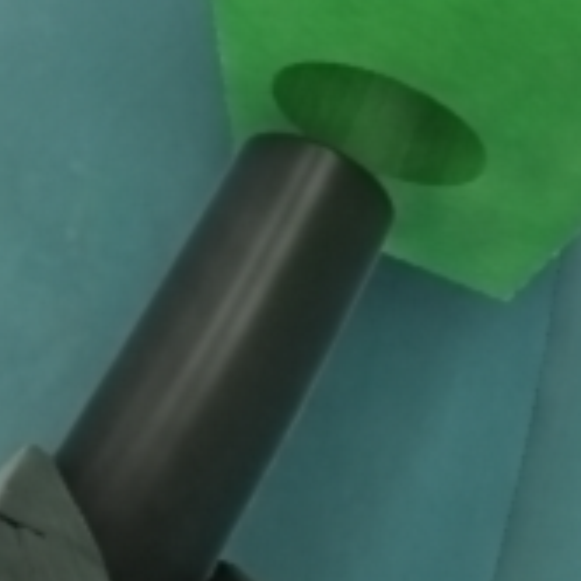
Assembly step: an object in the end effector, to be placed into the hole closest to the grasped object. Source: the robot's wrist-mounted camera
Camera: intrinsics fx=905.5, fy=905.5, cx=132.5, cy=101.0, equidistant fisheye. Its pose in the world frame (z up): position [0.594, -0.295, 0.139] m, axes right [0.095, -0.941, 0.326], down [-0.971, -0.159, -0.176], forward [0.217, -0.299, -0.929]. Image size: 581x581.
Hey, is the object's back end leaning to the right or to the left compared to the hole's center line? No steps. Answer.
Left
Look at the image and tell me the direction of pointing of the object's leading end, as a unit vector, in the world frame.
[0.87, -0.48, -0.09]
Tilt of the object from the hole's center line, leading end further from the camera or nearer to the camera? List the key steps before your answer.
If it were straight, the object would be seen about 71° from end-on
It's seen about 64° from end-on
Its back end leans 71 - 64 = 7° nearer to the camera, so its leading end points further from the camera
Answer: Further
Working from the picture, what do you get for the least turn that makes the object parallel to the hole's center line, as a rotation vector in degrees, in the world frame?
[-2, -5, 6]
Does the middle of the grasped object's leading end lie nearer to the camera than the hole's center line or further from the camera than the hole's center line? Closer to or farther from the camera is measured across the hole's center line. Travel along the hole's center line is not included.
Further
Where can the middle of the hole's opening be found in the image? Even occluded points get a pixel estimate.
[377, 128]
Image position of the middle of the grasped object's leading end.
[318, 182]
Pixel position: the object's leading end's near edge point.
[334, 143]
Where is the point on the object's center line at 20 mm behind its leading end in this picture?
[245, 317]
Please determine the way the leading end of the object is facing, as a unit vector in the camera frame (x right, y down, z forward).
[0.50, -0.76, 0.42]
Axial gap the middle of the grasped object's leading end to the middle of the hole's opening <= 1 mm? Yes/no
No
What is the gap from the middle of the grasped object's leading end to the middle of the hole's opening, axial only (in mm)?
6.1
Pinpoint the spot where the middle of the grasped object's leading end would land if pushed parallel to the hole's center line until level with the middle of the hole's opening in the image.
[336, 141]
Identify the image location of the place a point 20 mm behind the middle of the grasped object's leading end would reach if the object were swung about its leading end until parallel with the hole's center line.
[252, 325]
